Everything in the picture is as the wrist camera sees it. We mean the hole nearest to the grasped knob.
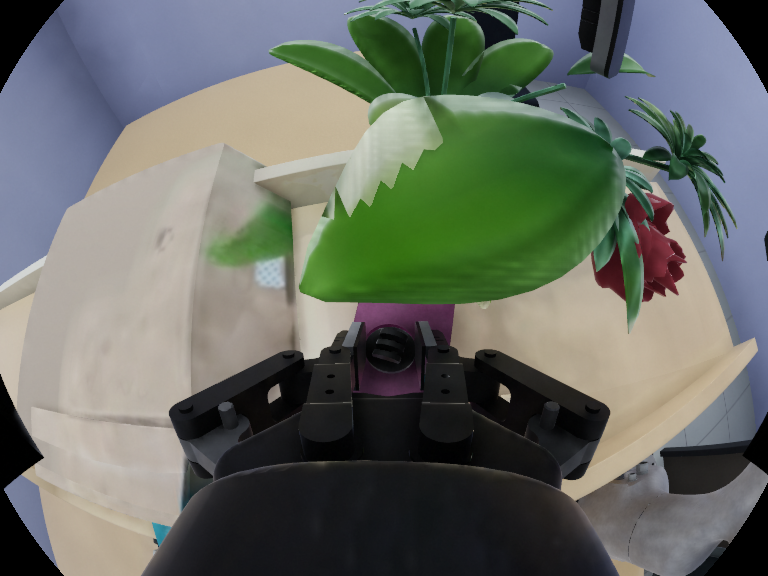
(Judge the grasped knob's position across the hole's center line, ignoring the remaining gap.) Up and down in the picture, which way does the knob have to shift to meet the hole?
Up

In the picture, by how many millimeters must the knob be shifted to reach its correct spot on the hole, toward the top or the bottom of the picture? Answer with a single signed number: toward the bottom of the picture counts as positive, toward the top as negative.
-3.7 mm

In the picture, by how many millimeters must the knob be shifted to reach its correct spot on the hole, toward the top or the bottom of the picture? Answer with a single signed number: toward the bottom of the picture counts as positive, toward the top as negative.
-3.7 mm
